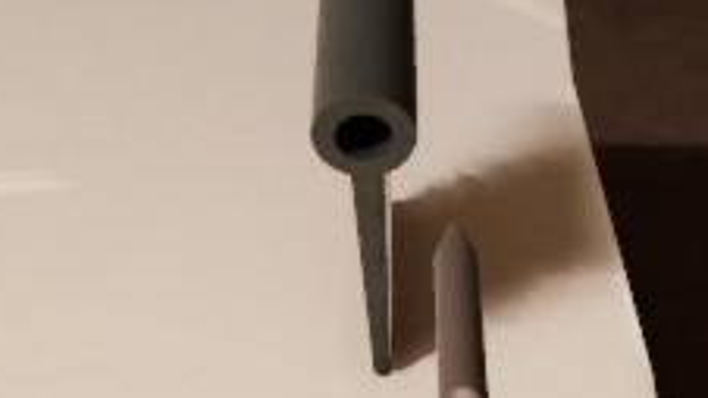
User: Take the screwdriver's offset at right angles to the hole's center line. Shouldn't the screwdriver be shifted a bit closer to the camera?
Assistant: No

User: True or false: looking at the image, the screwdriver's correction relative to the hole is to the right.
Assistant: False

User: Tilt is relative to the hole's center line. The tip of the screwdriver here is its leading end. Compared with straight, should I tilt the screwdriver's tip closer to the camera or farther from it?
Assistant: Closer to the camera.

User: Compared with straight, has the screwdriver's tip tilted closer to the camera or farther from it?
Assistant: Farther from the camera.

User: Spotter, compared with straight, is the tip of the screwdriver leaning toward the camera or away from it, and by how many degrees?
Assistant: Away from the camera, 8°
